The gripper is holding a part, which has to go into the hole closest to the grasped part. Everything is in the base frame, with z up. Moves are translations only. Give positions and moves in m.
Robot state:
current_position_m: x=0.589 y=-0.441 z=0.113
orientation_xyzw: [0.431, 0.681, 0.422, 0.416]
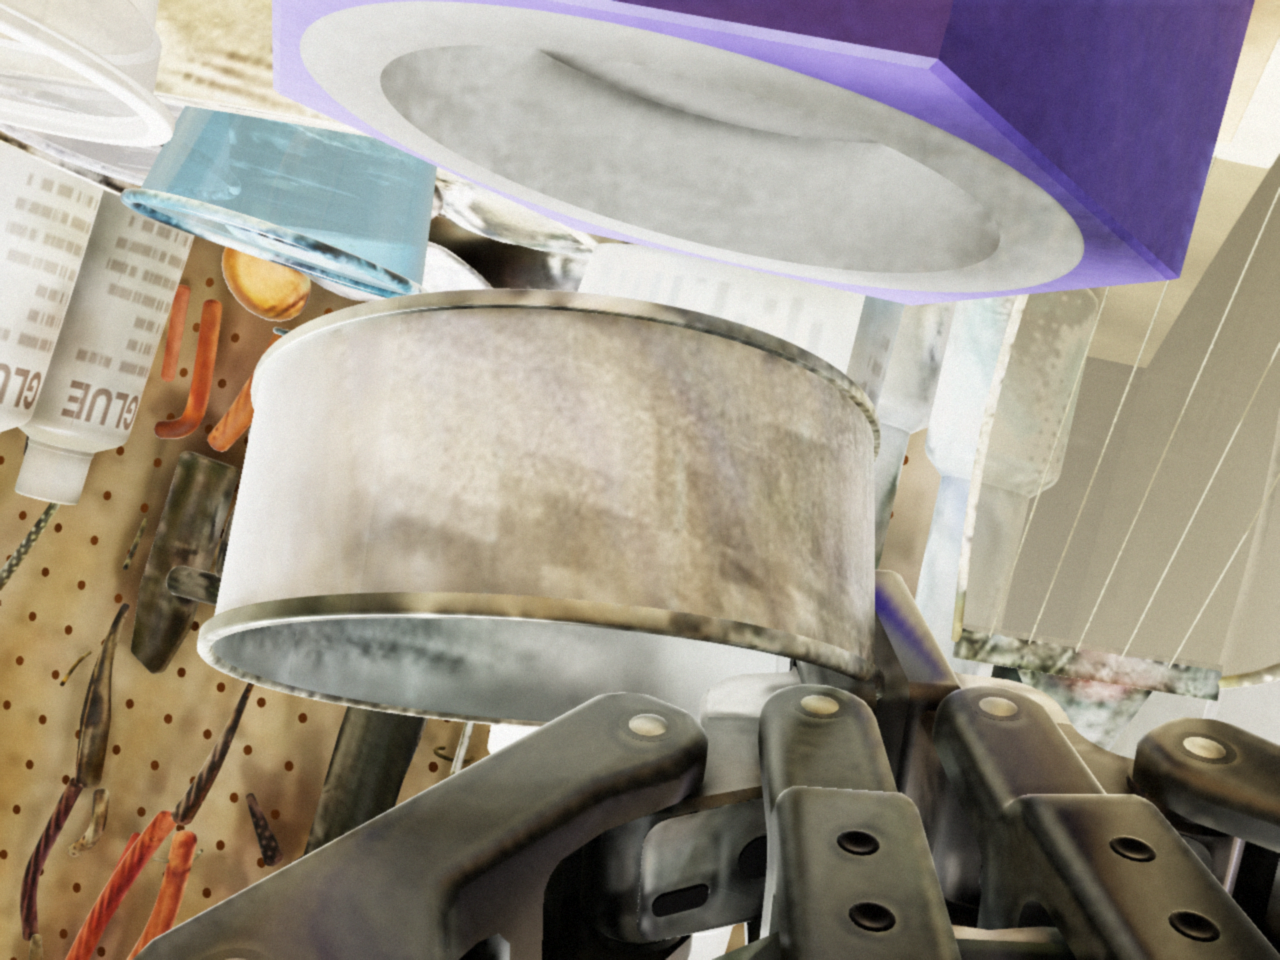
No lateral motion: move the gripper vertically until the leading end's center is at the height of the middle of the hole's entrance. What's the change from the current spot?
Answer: x=0.000 y=0.000 z=-0.038
